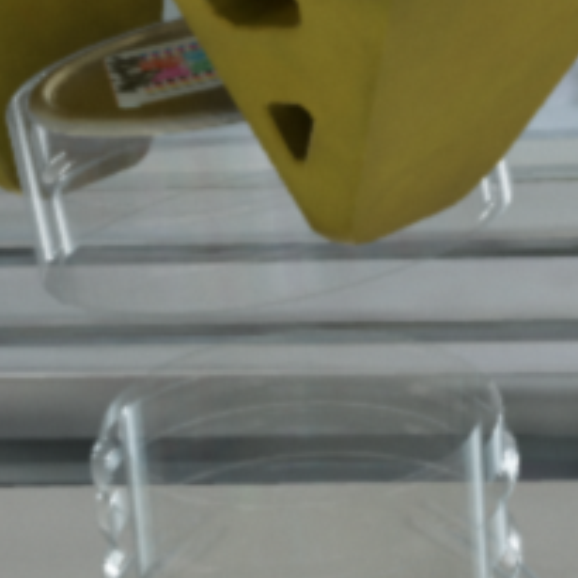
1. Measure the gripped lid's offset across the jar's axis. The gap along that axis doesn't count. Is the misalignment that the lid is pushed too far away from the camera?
Yes
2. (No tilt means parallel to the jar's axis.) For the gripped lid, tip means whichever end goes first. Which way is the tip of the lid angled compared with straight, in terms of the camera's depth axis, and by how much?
Toward the camera, 7°
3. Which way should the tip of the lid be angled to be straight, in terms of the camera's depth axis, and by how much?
Away from the camera, 7°
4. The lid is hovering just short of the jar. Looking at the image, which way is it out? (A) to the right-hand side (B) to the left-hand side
B
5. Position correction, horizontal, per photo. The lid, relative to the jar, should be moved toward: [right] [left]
Right
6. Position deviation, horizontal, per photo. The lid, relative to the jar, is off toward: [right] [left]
Left
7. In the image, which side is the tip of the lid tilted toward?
Right
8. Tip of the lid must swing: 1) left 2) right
1
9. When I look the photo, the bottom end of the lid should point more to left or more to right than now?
left
